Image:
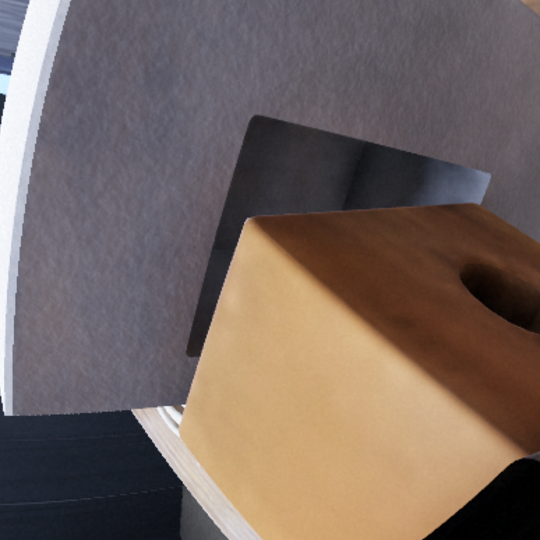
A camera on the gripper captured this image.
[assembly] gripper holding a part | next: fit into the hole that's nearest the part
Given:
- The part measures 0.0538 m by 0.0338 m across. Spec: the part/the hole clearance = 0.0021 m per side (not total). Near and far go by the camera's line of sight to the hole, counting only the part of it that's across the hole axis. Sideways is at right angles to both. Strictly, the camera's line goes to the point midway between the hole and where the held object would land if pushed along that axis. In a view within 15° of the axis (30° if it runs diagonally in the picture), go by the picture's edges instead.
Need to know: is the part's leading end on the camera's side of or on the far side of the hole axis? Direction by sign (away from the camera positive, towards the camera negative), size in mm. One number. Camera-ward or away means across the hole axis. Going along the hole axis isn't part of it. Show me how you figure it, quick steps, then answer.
Leading end at [346, 302], hole at [363, 253]
Gap along the axis ≈ 9.2 mm
Pushed straight in, it lands at [312, 273]
Its miss has a component of 27.9 px towards the camera
Scale that way ≈ 3.98 px/mm
Offset = 27.9 / 3.98 = 7.0 mm
=> -7.0
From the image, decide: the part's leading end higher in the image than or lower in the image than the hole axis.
Lower
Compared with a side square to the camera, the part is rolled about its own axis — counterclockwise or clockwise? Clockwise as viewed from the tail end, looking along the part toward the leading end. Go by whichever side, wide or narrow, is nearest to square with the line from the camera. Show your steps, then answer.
Across its leading end, its midline runs from [308, 380] to [392, 204]
Square to the camera, that would run from [272, 384] to [418, 218]
So it's rolled about 33° counterclockwise
=> Counterclockwise
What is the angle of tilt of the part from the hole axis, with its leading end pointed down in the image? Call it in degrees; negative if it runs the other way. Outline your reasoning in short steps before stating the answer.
Leading end at [346, 302]
30 mm back along its center line: [504, 432]
If it were straight, that would be at [499, 424]
The difference has a component of 6.7 px down in the image
At about 8.01 px/mm, that's 6.7 / 8.01 = 0.8 mm
Its tail end leans asin(0.8 / 30) = 2° that way, so its leading end points up in the image
=> -2
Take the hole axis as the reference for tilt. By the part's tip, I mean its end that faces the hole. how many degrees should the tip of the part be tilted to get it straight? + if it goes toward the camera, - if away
-13°
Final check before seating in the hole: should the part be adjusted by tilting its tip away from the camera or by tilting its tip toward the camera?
It should be adjusted by tilting its tip 13° away from the camera.
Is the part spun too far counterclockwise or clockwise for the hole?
Counterclockwise
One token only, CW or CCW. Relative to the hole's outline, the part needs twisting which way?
CW
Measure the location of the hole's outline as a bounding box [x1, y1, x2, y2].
[184, 113, 492, 357]
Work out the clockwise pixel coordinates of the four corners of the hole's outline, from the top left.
[251, 113], [492, 174], [426, 332], [184, 357]
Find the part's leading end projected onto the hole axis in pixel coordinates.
[398, 279]
